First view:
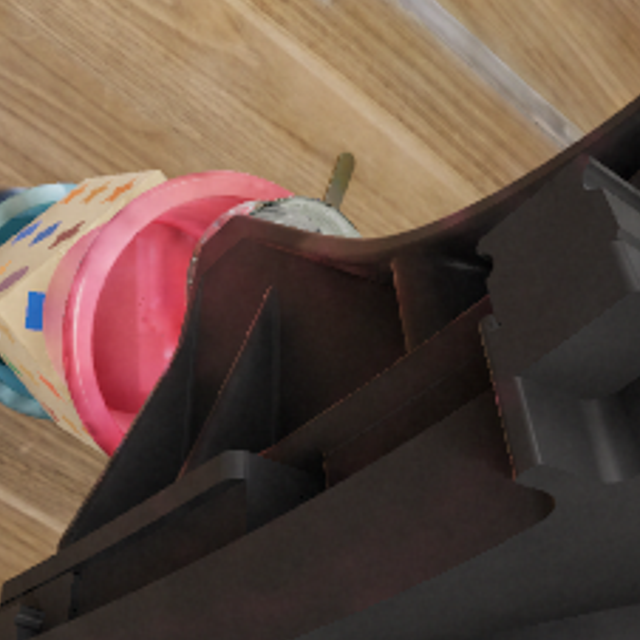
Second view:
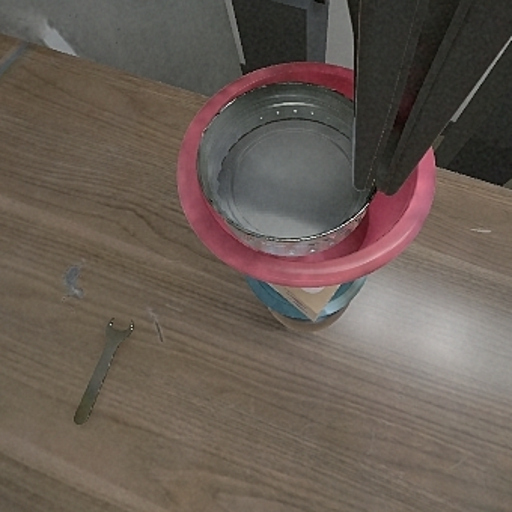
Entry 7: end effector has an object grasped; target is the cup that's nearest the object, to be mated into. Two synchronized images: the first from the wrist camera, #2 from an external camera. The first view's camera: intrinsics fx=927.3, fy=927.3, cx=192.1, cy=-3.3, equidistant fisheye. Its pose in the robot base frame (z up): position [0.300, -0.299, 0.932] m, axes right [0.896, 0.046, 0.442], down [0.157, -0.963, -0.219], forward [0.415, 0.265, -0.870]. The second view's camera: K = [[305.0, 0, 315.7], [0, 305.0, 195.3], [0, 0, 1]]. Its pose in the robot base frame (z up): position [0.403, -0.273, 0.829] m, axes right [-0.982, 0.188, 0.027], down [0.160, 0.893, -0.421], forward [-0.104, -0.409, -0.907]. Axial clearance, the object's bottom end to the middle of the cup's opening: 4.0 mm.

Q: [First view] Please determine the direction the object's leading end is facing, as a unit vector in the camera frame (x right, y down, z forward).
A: [-0.45, 0.22, 0.87]

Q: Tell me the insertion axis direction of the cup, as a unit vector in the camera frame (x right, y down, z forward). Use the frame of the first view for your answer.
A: [-0.44, 0.22, 0.87]

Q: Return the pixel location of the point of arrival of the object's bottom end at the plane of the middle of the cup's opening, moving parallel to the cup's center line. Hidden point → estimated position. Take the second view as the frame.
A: (295, 190)

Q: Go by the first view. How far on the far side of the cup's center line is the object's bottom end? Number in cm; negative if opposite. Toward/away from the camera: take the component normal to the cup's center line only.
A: 0.38

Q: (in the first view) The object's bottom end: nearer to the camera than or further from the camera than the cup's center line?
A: Further

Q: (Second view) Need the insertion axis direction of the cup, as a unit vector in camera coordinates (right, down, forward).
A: [-0.03, 0.42, 0.91]

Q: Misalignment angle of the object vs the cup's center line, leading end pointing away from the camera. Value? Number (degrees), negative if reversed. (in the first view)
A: -0.3

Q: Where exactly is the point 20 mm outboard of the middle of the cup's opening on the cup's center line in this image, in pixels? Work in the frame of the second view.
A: (308, 100)

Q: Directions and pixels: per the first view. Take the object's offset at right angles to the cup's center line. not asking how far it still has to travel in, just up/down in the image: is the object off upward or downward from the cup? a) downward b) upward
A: b

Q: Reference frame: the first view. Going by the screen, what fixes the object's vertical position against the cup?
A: Bring it lower

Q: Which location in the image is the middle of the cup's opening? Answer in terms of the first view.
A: (227, 336)

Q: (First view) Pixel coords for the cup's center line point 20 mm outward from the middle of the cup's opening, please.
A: (276, 346)

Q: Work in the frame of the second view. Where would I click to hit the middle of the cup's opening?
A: (308, 151)

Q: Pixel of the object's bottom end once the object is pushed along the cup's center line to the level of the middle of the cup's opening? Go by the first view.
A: (251, 286)

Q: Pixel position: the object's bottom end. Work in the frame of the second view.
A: (294, 183)

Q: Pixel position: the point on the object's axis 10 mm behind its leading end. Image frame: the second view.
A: (292, 161)

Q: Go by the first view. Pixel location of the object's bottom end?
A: (261, 287)

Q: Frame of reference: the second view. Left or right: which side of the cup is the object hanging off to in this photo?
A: left

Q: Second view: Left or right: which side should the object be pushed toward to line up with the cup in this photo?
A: right
